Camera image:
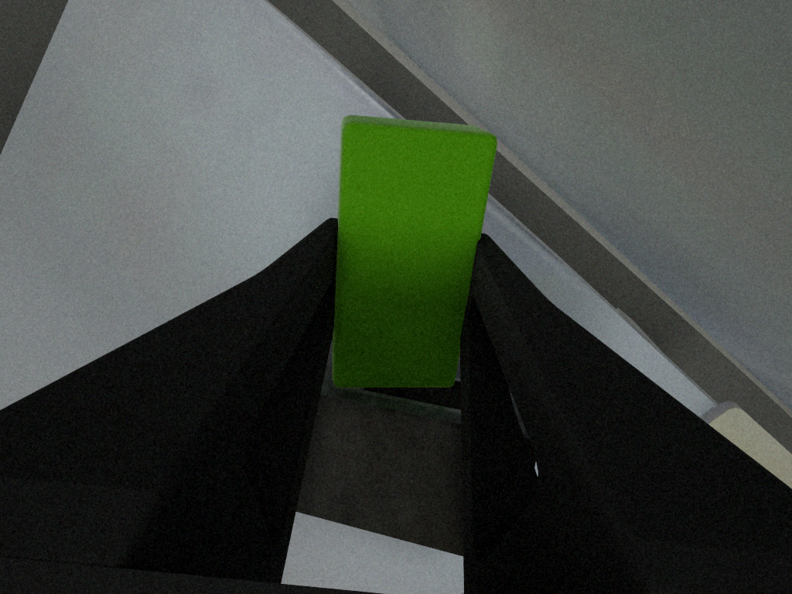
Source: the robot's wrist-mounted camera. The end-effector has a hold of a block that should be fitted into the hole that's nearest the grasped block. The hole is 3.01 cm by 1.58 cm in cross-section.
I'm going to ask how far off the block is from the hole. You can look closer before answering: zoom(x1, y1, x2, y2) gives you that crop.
zoom(220, 50, 630, 460)
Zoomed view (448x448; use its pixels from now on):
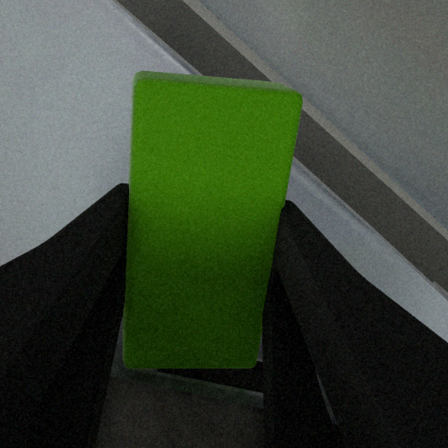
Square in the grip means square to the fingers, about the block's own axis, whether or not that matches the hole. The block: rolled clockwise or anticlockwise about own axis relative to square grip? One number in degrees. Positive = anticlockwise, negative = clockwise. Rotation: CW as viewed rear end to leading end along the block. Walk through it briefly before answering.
Across its leading end, its midline runs from (123, 351) to (249, 351)
Square in the fingers, that would run from (123, 345) to (251, 357)
So it's rolled about 9° anticlockwise
So: 9
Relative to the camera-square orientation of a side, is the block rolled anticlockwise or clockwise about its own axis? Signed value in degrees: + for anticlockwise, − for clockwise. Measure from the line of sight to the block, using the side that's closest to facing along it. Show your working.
Across its leading end, its midline runs from (123, 351) to (249, 351)
Square to the camera, that would run from (124, 344) to (251, 358)
So it's rolled about 10° anticlockwise
So: 10
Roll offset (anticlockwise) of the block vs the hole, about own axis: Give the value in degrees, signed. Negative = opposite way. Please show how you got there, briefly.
Across its leading end, its midline runs from (123, 351) to (249, 351)
Matched to the hole, that would run from (127, 337) to (250, 366)
So it's rolled about 22° anticlockwise
So: 22
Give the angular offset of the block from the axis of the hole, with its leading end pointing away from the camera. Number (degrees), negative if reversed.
11
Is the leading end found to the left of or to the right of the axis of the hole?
Left
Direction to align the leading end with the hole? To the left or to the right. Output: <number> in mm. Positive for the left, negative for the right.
-5.8
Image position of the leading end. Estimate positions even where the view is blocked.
(187, 351)
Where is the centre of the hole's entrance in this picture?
(211, 366)
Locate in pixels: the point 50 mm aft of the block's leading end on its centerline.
(211, 127)
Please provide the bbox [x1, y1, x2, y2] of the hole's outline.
[137, 341, 280, 395]
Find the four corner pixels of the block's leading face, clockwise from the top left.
(122, 333), (242, 334), (257, 371), (123, 371)
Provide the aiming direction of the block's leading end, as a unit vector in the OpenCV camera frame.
[-0.09, 0.90, 0.43]
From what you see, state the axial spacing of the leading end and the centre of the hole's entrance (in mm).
2.8 mm
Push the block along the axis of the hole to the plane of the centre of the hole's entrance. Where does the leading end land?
(186, 363)
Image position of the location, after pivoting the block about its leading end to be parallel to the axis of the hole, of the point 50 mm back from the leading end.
(212, 123)
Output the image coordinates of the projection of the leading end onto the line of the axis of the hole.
(212, 354)
